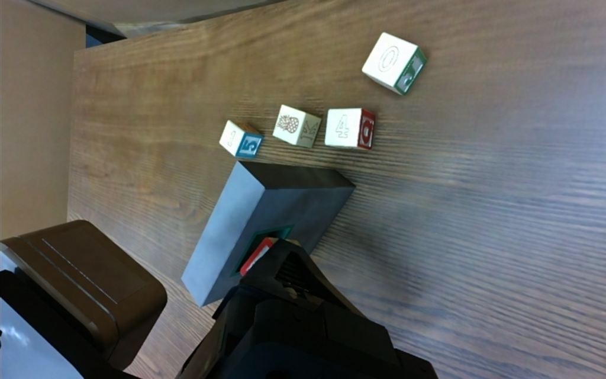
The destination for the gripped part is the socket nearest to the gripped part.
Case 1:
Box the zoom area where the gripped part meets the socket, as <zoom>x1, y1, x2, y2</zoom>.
<zoom>170, 180, 310, 320</zoom>
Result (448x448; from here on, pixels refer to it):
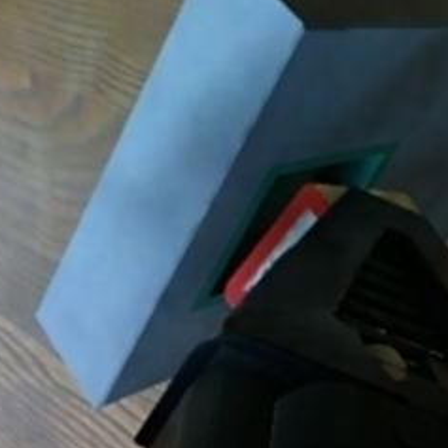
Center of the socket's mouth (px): (300, 222)
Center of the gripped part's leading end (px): (316, 237)
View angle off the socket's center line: 66°
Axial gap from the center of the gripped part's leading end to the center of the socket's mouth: 12.1 mm
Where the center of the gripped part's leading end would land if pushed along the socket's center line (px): (281, 196)
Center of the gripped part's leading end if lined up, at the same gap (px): (333, 261)

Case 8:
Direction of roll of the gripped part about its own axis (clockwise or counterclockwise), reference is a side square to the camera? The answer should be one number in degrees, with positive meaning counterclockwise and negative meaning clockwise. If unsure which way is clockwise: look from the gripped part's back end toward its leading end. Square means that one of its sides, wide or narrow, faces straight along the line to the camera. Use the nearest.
31

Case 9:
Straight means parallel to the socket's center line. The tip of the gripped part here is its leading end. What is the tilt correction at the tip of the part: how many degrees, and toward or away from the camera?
6° toward the camera

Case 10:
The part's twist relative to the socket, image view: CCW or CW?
CW

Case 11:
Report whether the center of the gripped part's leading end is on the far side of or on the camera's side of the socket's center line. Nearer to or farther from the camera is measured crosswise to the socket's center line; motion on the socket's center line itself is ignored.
Camera's side

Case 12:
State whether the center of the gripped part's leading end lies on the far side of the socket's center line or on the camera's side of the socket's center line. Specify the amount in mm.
16.4 mm to the camera's side
